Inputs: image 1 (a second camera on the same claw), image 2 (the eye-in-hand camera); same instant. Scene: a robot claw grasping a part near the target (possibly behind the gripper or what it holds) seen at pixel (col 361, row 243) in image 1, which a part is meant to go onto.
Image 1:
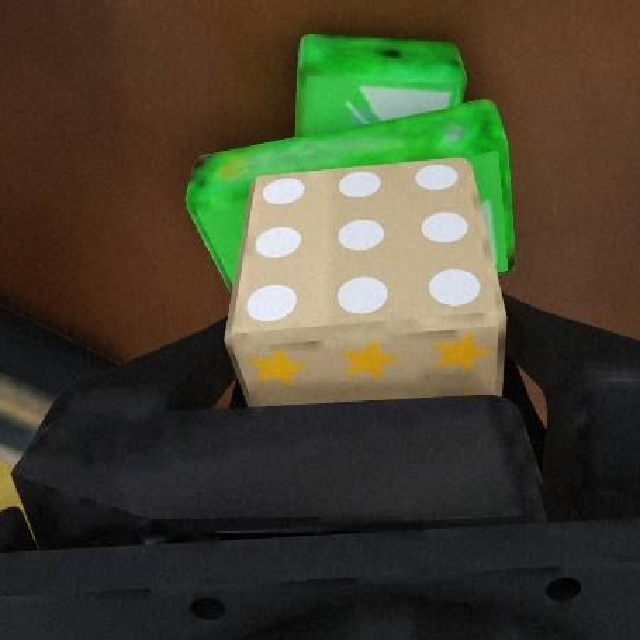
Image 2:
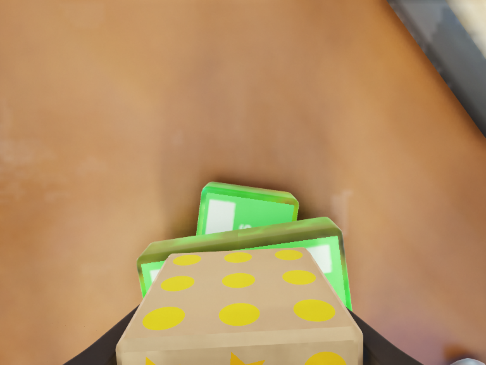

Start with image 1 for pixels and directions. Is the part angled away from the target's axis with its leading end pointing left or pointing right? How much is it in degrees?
right, 1°
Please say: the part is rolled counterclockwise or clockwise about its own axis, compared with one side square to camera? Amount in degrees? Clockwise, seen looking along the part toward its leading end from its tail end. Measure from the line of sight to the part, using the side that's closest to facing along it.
counterclockwise, 4°
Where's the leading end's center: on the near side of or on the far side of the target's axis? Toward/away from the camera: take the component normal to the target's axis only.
near side
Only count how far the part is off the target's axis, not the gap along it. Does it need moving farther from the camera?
Yes.
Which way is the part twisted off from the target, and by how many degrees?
Clockwise, 6°
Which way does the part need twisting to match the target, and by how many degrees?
Counterclockwise, 6°
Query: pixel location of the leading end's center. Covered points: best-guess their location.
[369, 244]
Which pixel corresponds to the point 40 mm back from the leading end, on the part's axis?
[374, 362]
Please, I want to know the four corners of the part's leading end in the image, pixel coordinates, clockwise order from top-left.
[251, 173], [468, 153], [467, 303], [289, 318]
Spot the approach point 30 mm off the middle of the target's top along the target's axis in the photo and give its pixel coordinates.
[365, 324]
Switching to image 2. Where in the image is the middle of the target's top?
[246, 299]
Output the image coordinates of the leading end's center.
[240, 314]
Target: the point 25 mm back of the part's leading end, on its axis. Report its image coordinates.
[242, 359]
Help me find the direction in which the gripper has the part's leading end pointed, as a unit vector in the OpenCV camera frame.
[-0.02, -0.14, 0.99]
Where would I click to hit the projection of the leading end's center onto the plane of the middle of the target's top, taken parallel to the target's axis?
[240, 307]
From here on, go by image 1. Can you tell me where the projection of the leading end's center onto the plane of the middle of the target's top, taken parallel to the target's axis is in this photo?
[368, 232]
